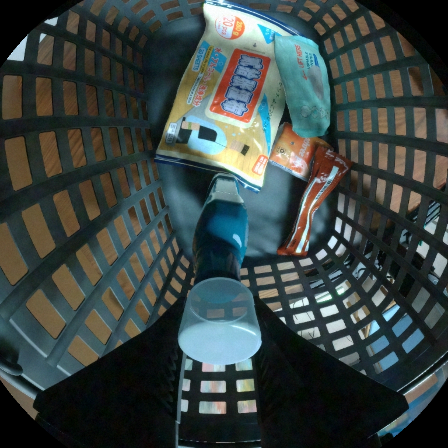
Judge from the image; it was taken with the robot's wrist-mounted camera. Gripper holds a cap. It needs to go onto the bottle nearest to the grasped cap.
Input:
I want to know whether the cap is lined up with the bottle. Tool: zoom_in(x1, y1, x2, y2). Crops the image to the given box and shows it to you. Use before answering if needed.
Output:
zoom_in(140, 230, 280, 370)
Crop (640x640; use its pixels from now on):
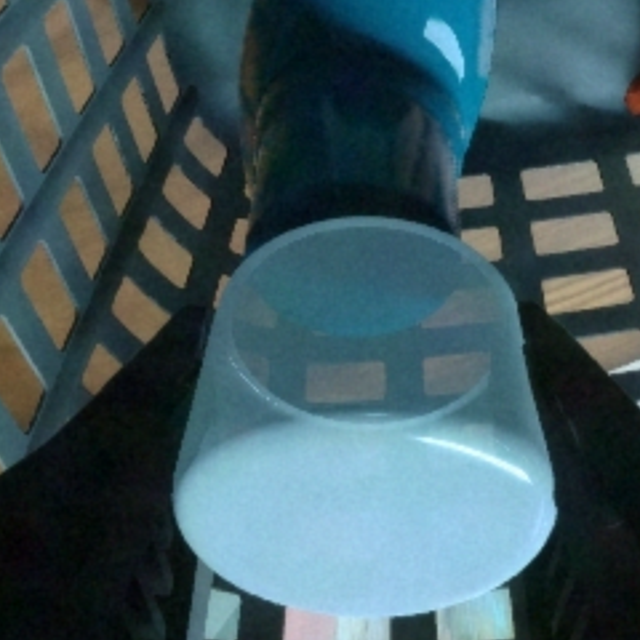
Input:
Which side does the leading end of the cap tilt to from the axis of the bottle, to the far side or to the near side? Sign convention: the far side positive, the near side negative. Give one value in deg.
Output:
7
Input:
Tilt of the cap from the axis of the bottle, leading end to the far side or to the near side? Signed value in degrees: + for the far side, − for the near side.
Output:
7
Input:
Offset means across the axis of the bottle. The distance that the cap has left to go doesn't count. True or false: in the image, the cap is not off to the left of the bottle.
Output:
True
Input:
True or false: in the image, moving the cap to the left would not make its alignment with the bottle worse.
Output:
True
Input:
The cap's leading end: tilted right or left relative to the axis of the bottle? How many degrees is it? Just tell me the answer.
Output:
0 degrees
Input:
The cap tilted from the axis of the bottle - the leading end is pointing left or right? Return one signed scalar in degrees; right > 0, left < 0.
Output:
0
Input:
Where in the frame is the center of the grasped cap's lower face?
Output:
[367, 335]
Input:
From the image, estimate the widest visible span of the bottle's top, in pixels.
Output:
219 px
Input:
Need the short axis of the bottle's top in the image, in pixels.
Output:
152 px
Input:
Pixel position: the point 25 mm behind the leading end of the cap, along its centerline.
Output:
[364, 519]
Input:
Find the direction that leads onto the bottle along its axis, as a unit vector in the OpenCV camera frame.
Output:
[0.00, -0.42, 0.91]
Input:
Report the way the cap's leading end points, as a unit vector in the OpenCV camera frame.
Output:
[0.00, -0.32, 0.95]
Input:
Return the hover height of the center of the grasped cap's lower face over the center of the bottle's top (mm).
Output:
9.5 mm
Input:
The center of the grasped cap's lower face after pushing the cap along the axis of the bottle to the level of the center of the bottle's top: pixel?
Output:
[369, 274]
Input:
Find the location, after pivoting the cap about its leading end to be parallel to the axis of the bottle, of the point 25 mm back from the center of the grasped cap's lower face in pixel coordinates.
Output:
[363, 535]
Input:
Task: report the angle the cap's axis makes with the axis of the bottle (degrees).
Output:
7 degrees
